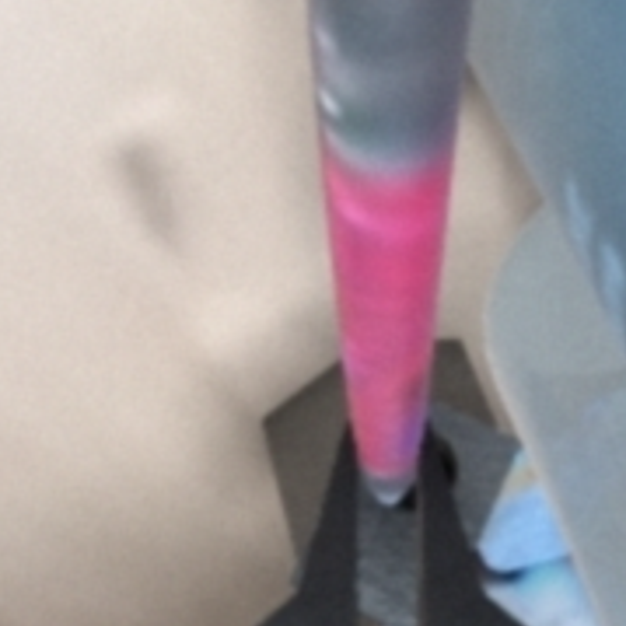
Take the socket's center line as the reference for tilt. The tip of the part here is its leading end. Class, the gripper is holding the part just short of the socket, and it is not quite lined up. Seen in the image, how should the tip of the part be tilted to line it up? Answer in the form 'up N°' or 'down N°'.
up 9°

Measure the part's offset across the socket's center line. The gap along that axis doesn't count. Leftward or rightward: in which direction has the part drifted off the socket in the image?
Leftward

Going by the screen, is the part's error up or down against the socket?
The error is down on the screen.

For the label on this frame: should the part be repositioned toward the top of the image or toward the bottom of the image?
Top

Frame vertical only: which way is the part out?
Toward the bottom
